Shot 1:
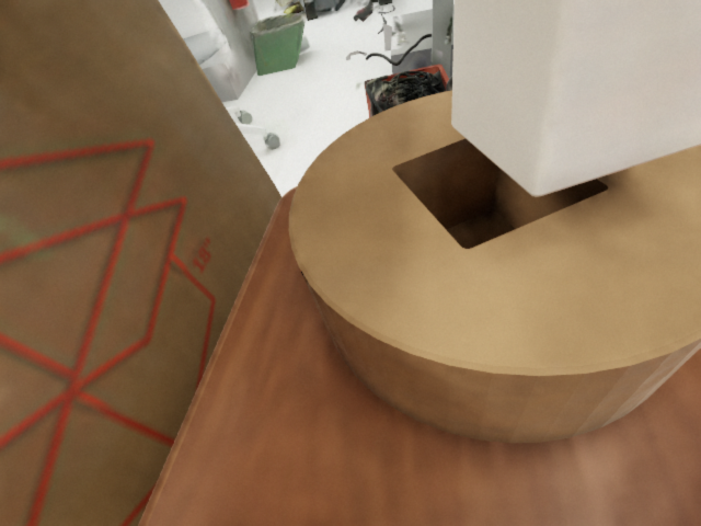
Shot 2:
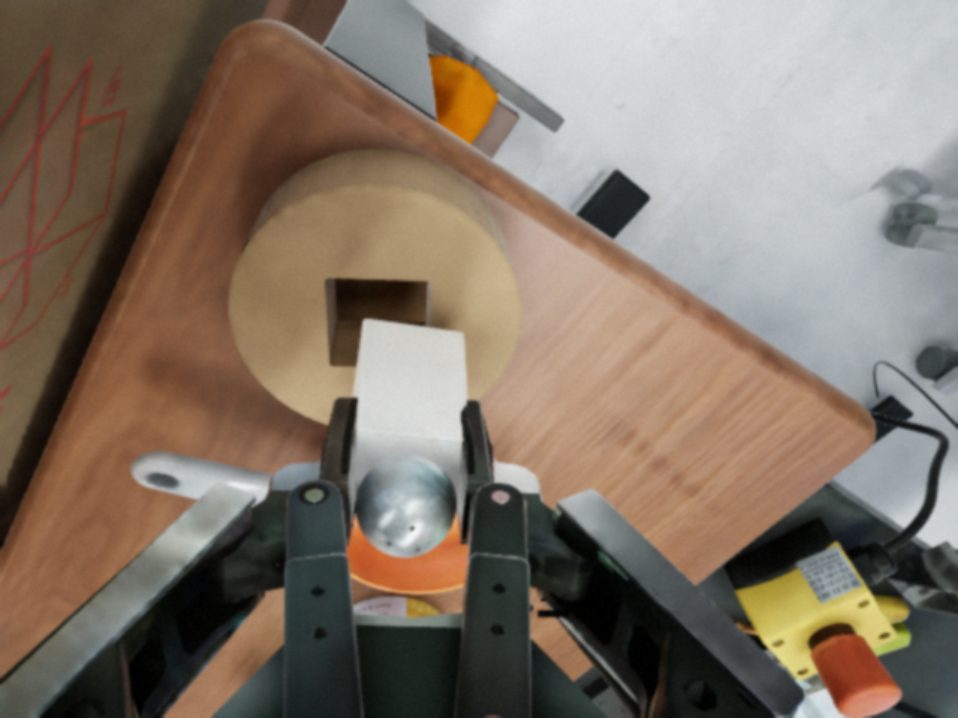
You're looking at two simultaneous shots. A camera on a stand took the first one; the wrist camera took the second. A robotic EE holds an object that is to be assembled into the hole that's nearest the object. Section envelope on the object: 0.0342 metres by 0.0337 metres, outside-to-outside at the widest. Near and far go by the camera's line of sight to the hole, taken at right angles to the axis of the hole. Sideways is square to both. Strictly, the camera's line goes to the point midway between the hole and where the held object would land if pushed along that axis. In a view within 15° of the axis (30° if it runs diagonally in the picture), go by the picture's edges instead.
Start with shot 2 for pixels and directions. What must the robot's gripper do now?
Tilt the object's tail end 4° farther from the camera, pivoting on its leading end. Roll it 8° counterclockwise, as seen from its tail end. Move the object 9.9 mm left and 9.2 mm closer to the camera. Then push it straight in.

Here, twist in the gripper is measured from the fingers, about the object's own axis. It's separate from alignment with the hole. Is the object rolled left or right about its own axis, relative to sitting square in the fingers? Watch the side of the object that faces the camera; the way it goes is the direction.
right

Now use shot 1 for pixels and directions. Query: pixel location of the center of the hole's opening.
[487, 176]

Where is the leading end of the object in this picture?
[563, 132]

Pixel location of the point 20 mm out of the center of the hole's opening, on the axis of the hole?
[496, 94]

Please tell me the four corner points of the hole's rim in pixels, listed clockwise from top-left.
[390, 167], [504, 123], [611, 188], [465, 250]

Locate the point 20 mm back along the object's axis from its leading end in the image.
[584, 18]

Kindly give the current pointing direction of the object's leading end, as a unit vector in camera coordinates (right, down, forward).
[0.22, 0.71, 0.67]

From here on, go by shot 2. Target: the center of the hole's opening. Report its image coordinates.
[379, 325]

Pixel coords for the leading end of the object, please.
[406, 367]

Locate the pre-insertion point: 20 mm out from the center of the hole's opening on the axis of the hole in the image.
[376, 358]

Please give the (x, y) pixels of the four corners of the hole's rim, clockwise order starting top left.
[324, 277], [432, 281], [427, 368], [329, 366]

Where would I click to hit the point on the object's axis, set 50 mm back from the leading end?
[406, 461]

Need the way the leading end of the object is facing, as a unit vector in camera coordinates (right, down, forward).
[-0.09, -0.51, 0.86]

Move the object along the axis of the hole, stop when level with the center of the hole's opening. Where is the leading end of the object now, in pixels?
[406, 348]

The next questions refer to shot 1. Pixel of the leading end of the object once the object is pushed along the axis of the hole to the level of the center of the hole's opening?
[550, 181]
